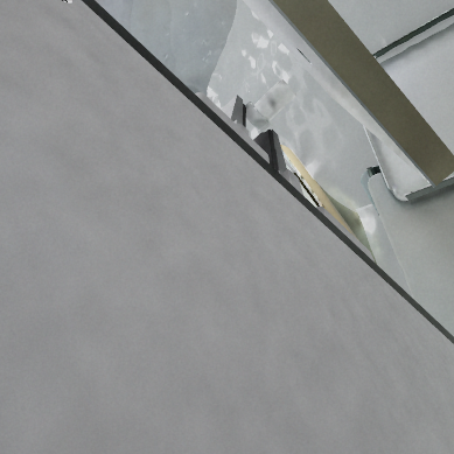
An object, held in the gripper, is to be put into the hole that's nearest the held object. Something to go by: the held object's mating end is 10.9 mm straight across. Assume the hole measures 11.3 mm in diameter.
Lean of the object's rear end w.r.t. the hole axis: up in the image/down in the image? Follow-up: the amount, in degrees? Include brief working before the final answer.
Leading end at [289, 86]
20 mm back along its center line: [259, 115]
If it were straight, that would be at [260, 115]
The difference has a component of 0.2 px up in the image
At about 2.05 px/mm, that's 0.2 / 2.05 = 0.1 mm
Its rear end leans asin(0.1 / 20) = 0° that way
So: 0°
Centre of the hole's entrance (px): [304, 56]
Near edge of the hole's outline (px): [305, 55]
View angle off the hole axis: 87°
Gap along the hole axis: 15.0 mm
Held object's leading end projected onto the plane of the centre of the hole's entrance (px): [312, 64]
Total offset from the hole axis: 5.9 mm
